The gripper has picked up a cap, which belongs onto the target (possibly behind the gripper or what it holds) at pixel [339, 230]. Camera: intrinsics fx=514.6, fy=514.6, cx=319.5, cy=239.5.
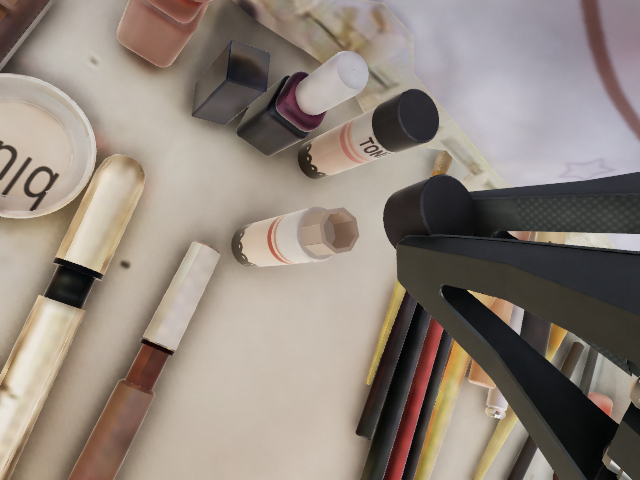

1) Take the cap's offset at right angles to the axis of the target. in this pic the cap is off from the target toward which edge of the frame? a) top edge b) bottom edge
b
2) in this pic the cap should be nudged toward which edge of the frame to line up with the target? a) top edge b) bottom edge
a
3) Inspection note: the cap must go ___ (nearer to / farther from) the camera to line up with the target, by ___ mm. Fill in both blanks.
Nearer to, 5.3 mm
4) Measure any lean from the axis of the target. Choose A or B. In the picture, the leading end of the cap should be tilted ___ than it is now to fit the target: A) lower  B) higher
B
